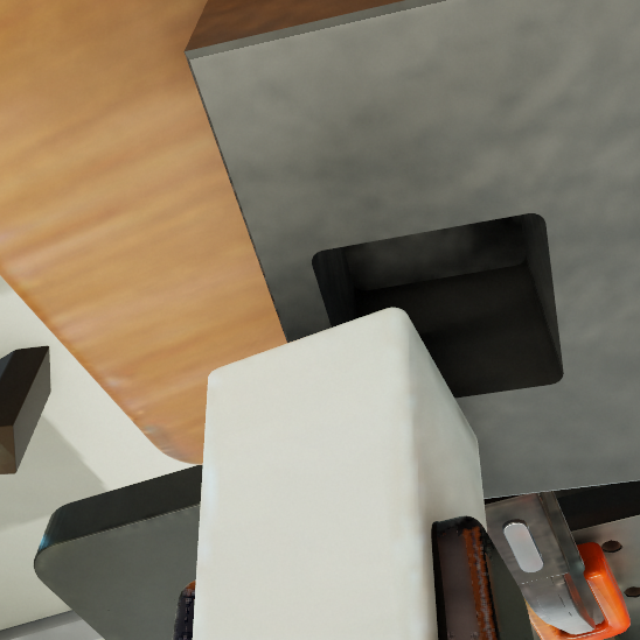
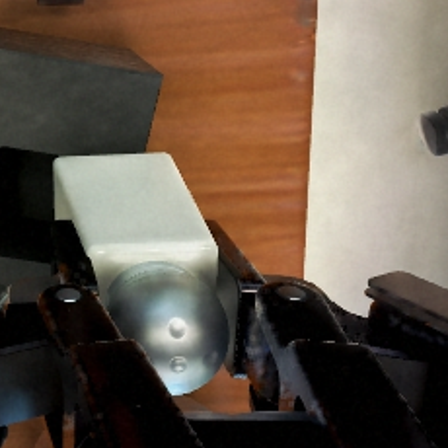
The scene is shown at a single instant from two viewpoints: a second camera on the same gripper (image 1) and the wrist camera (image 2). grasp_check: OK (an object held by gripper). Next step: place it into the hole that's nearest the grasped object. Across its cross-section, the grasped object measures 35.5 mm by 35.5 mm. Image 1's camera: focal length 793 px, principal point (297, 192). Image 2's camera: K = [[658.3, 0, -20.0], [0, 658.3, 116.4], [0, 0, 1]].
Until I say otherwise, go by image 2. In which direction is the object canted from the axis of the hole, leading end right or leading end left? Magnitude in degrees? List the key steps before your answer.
Leading end at (111, 208)
50 mm back along its center line: (146, 289)
If it were straight, that would be at (149, 292)
The difference has a component of 2.2 px left
At about 4.3 px/mm, that's 2.2 / 4.3 = 0.5 mm
Its rear end leans asin(0.5 / 50) = 1° that way, so its leading end points right
Answer: Right, 1°
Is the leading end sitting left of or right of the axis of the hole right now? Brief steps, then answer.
Leading end at (111, 208), hole at (45, 209)
Gap along the axis ≈ 9.1 mm
Pushed straight in, it lands at (106, 197)
Its miss has a component of 62.2 px right
Scale that way ≈ 3.11 px/mm
Offset = 62.2 / 3.11 = 20.0 mm
Answer: Right
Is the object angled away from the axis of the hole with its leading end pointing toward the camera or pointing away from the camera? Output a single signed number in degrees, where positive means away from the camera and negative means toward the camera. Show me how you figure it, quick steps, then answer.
If it were straight, the object would be seen about 25° from end-on
It's seen about 24° from end-on
Its rear end leans 25 - 24 = 1° toward the camera, so its leading end points away from the camera
Answer: 1
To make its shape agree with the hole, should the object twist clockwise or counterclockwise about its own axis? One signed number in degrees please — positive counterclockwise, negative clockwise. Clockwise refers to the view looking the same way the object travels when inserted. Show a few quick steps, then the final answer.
Across its leading end, its midline runs from (54, 210) to (169, 206)
Matched to the hole, that would run from (55, 199) to (168, 217)
So it's rolled about 12° counterclockwise
Answer: -12
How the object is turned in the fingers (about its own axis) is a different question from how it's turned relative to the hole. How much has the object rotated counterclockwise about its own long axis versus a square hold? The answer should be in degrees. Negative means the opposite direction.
2
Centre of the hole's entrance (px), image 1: (442, 320)
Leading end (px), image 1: (345, 405)
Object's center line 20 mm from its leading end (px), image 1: (348, 507)
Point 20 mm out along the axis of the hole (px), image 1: (455, 409)
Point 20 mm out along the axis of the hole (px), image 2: (50, 236)
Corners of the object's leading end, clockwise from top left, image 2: (52, 155), (170, 151), (168, 259), (55, 262)
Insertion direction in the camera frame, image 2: [0.01, -0.26, 0.97]
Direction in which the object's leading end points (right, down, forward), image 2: [0.03, -0.25, 0.97]
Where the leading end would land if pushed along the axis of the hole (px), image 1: (345, 367)
